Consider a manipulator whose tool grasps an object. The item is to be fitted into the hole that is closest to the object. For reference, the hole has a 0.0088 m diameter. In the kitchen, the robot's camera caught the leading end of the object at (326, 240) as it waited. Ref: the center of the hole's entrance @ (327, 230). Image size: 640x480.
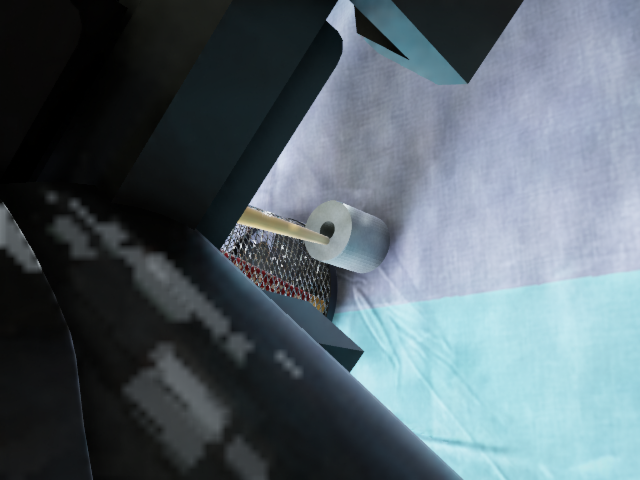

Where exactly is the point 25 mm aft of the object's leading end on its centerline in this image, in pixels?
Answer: (301, 233)
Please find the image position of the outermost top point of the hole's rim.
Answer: (330, 221)
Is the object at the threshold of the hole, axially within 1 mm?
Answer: No
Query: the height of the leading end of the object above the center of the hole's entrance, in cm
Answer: 0.49
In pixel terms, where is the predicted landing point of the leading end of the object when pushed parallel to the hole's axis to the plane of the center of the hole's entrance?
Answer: (333, 243)
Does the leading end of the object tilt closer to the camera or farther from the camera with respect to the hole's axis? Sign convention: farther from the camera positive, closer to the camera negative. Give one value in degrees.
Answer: 16
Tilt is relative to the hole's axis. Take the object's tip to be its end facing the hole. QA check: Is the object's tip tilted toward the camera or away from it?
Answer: The tip is tilted 16° away from the camera.
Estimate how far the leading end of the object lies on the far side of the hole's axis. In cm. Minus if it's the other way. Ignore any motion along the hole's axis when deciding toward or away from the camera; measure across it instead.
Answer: -0.62
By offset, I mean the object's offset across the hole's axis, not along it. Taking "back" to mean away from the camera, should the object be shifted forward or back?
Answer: back
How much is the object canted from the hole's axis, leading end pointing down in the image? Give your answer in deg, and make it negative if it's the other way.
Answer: -1
